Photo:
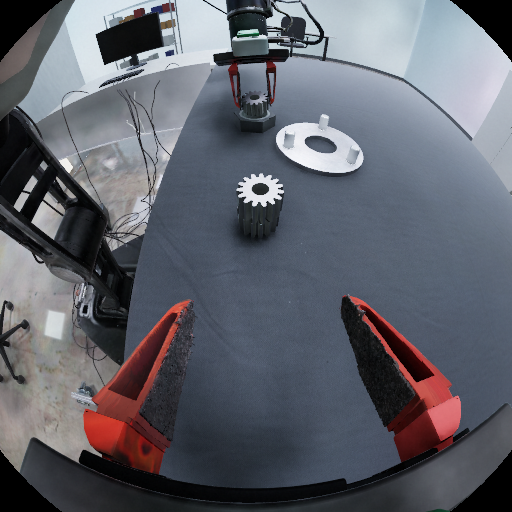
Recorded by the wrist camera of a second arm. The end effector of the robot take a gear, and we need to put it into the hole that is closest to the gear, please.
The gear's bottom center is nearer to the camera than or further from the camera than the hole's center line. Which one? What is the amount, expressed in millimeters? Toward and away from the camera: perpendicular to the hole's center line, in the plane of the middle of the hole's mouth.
Unclear from this view: probably between 4.0 mm nearer and 13.0 mm further. I'd look again from closer, or from another side.
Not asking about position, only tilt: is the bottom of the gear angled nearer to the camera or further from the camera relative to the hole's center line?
Further
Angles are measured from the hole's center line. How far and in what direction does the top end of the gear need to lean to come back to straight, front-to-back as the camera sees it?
14° away from the camera
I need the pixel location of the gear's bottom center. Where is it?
[255, 109]
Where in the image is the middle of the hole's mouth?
[254, 113]
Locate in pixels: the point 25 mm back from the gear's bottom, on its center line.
[254, 97]
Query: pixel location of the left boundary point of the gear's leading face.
[242, 109]
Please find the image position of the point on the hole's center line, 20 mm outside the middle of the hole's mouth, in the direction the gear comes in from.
[254, 102]
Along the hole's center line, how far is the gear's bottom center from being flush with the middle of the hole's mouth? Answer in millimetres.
8.8 mm
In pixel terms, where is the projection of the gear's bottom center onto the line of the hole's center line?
[254, 108]
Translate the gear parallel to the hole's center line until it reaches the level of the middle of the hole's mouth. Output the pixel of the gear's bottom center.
[255, 113]
